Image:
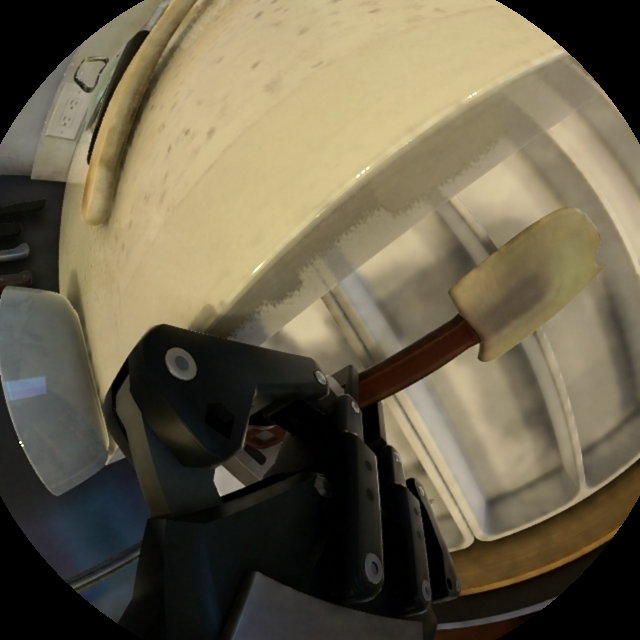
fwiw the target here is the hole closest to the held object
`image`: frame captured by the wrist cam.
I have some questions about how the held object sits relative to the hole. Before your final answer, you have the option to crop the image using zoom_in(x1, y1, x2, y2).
zoom_in(220, 400, 320, 500)
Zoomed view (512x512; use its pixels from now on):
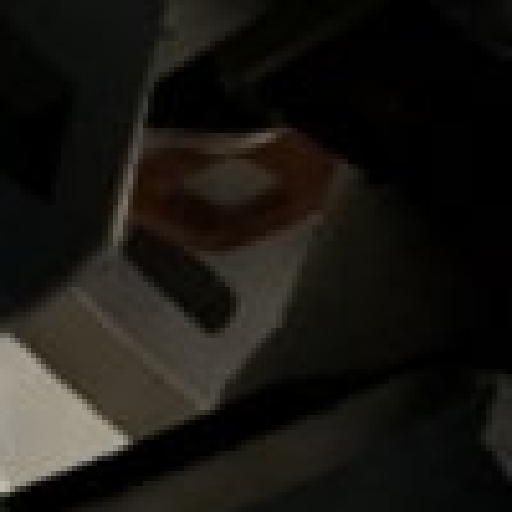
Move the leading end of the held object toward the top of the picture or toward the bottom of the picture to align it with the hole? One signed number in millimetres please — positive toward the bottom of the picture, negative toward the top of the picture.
10.4
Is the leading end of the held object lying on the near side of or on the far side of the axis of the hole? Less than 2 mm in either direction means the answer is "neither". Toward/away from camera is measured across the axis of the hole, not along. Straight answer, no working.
Near side
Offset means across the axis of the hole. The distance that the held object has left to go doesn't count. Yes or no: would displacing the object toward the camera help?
No
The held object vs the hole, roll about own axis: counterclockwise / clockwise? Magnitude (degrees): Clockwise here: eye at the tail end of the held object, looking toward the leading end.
Counterclockwise, 8°
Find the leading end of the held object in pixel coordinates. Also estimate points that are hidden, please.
(155, 212)
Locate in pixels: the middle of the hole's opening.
(181, 276)
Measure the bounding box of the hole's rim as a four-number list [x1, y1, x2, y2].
[116, 207, 244, 343]
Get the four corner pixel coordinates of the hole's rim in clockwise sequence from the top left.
(147, 207), (244, 300), (216, 343), (116, 249)
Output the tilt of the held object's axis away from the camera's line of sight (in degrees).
37°
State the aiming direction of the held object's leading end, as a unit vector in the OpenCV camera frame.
[-0.72, 0.54, 0.43]
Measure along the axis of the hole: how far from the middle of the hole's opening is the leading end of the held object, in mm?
7.9 mm
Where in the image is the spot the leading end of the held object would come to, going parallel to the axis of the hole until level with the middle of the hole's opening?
(127, 223)
